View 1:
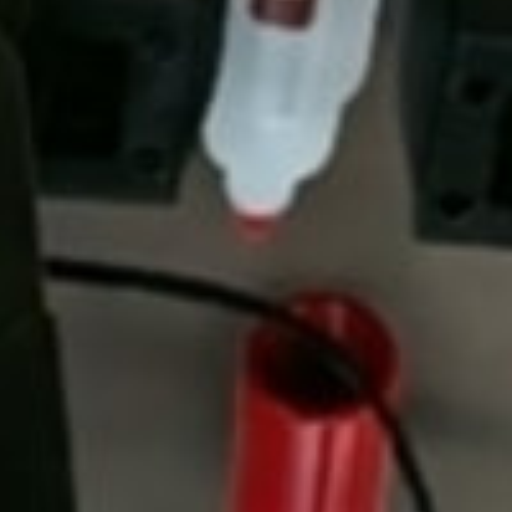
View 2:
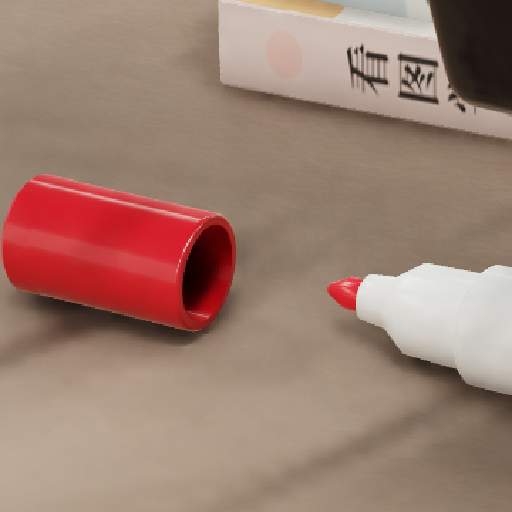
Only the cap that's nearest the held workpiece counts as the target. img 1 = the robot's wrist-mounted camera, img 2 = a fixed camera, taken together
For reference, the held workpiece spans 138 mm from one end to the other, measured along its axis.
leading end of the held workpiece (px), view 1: [253, 230]
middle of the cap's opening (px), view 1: [320, 354]
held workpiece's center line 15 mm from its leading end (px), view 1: [269, 125]
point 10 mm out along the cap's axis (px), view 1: [326, 287]
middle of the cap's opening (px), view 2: [207, 273]
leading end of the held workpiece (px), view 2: [330, 288]
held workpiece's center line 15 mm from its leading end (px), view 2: [424, 310]
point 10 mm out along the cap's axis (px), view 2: [270, 288]
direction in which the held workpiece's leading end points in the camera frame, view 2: [-0.82, -0.21, 0.53]
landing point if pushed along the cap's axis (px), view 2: [236, 266]
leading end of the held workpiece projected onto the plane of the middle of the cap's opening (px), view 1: [246, 332]
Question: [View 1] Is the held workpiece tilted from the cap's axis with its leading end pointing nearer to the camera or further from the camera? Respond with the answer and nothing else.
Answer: further
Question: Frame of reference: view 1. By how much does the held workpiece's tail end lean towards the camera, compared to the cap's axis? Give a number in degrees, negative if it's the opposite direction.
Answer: 2
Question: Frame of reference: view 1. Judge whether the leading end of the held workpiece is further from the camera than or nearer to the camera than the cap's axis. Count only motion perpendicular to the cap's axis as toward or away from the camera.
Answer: further
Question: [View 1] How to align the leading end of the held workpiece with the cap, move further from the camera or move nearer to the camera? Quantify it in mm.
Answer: 2.3 mm nearer
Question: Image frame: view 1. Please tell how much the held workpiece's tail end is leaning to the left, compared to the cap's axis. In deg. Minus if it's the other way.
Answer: -4
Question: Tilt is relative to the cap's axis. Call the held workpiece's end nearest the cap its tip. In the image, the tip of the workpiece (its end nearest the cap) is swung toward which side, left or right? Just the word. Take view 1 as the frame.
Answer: left
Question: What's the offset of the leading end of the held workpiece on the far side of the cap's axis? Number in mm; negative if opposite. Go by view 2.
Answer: 8.1
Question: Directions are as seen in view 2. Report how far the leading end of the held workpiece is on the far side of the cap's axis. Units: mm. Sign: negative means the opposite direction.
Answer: 8.1
